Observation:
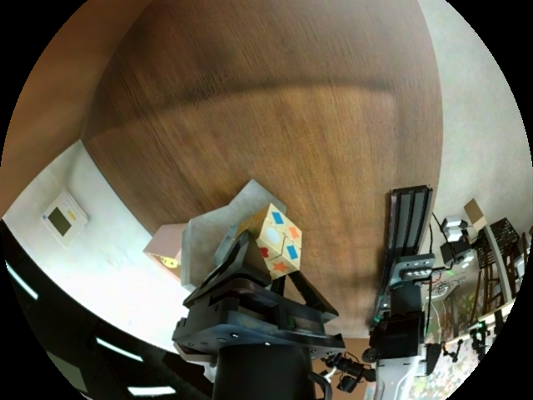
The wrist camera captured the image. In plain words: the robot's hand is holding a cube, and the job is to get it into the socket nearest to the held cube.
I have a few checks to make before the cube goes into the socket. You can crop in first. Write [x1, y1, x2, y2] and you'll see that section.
[200, 190, 330, 320]
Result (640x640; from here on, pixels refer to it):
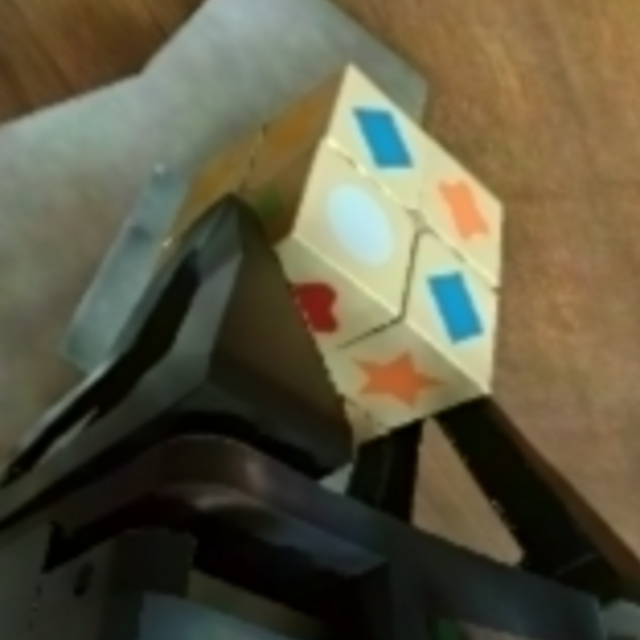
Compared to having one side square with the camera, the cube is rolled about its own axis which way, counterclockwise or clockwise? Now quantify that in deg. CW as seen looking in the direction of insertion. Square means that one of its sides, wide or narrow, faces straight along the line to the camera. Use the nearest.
counterclockwise, 33°
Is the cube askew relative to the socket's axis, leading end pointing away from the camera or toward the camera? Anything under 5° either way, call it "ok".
toward
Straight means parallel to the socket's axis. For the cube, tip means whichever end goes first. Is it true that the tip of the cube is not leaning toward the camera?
No
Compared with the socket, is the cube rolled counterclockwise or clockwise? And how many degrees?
clockwise, 1°
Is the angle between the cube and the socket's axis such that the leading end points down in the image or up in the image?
down
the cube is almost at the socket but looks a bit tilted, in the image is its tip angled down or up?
its tip is angled down.
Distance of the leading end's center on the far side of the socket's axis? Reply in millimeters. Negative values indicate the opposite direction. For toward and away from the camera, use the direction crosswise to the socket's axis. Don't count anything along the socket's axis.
4.6
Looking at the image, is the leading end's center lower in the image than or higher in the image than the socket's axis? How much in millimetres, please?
lower, 3.5 mm
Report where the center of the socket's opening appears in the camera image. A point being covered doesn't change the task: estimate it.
(205, 316)
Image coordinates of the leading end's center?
(246, 314)
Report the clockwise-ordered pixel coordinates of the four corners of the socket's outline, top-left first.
(159, 162), (331, 283), (257, 473), (53, 351)
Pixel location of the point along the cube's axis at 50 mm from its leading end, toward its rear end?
(419, 219)
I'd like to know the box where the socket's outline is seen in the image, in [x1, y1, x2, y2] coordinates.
[53, 162, 331, 473]
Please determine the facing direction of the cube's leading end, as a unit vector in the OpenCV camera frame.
[-0.69, 0.52, 0.51]
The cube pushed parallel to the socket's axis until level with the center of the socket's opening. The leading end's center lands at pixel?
(227, 322)
